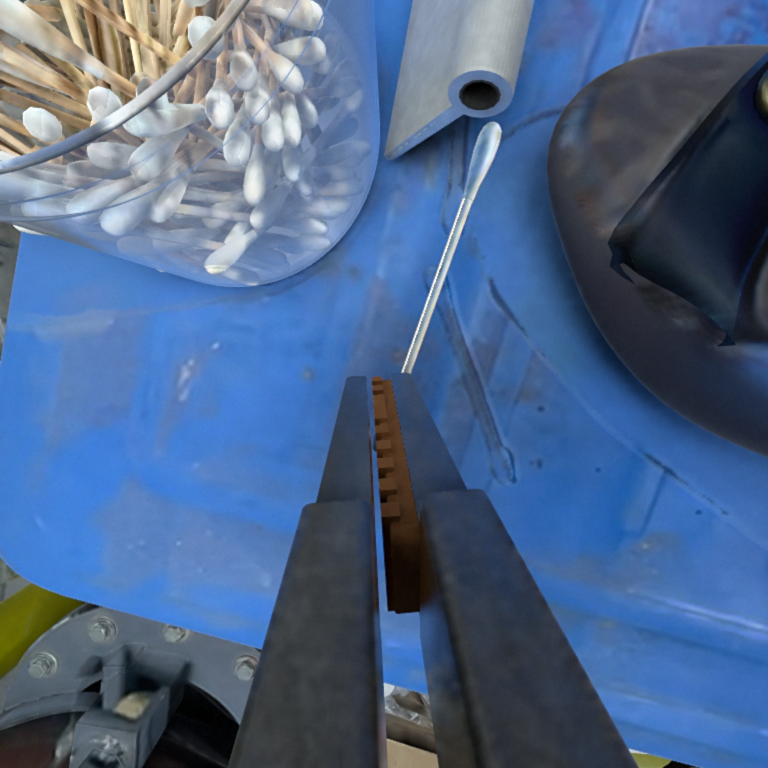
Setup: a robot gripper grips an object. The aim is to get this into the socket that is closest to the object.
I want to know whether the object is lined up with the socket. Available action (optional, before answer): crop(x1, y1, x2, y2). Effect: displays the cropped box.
crop(380, 0, 630, 250)
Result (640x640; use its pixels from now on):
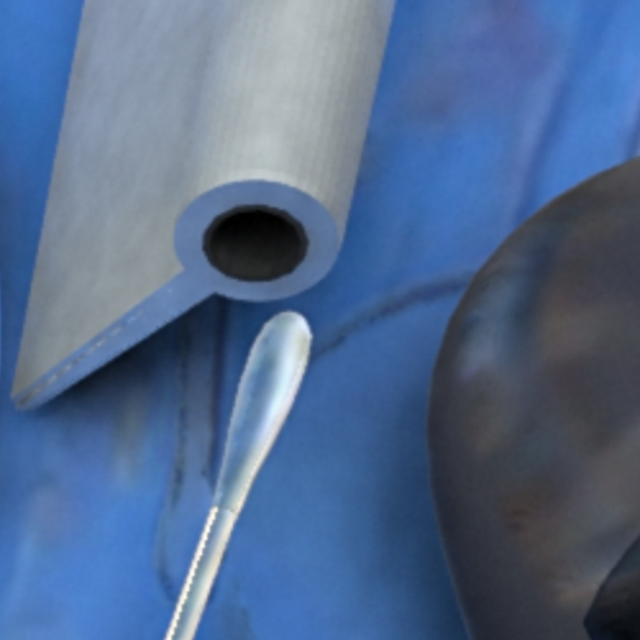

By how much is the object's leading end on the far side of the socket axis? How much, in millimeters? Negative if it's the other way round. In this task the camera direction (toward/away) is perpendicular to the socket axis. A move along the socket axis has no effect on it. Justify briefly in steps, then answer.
Leading end at (292,318), socket at (254,245)
Gap along the axis ≈ 5.9 mm
Pushed straight in, it lands at (310,237)
Its miss has a component of 13.8 px towards the camera
Scale that way ≈ 9.63 px/mm
Offset = 13.8 / 9.63 = 1.4 mm
Answer: -1.4

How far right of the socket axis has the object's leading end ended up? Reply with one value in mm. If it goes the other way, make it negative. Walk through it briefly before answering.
Leading end at (292,318), socket at (254,245)
Gap along the axis ≈ 5.9 mm
Pushed straight in, it lands at (310,237)
Its miss has a component of 53.2 px right
Scale that way ≈ 13.04 px/mm
Offset = 53.2 / 13.04 = 4.1 mm
Answer: 4.1

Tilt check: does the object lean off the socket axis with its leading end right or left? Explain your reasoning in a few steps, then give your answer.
Leading end at (292,318)
20 mm back along its center line: (201,576)
If it were straight, that would be at (235,583)
The difference has a component of 34.5 px left
At about 12.63 px/mm, that's 34.5 / 12.63 = 2.7 mm
Its back end leans asin(2.7 / 20) = 8° that way, so its leading end points right
Answer: right

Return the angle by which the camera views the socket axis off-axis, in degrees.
56°
